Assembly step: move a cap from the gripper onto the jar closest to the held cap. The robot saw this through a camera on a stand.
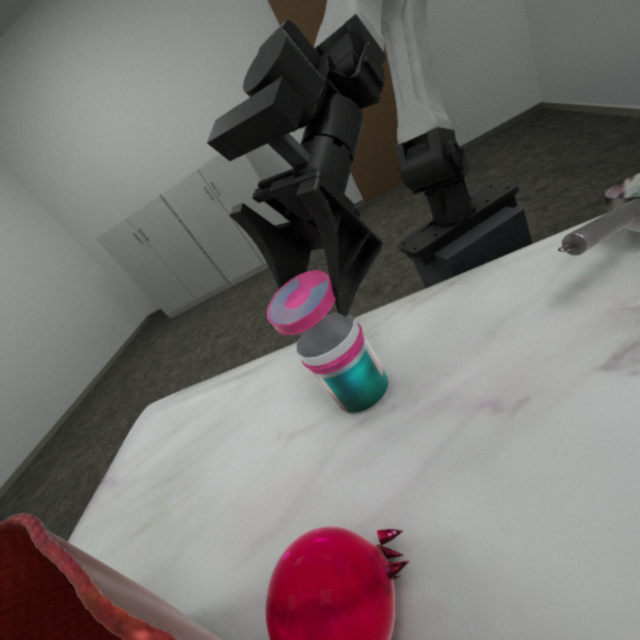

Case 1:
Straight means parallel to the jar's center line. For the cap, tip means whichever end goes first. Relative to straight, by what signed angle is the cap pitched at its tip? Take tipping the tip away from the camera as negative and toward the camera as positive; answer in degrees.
-9°
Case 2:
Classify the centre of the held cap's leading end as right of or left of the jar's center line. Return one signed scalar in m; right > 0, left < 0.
-0.001
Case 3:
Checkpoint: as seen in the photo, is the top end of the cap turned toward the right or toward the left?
left
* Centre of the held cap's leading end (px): (304, 305)
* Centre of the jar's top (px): (324, 334)
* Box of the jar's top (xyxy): [296, 312, 354, 358]
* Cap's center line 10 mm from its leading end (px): (298, 298)
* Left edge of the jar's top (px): (296, 352)
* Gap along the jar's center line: 0.039 m
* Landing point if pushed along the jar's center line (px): (323, 334)
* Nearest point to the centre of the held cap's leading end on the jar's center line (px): (304, 305)
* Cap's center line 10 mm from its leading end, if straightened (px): (299, 297)
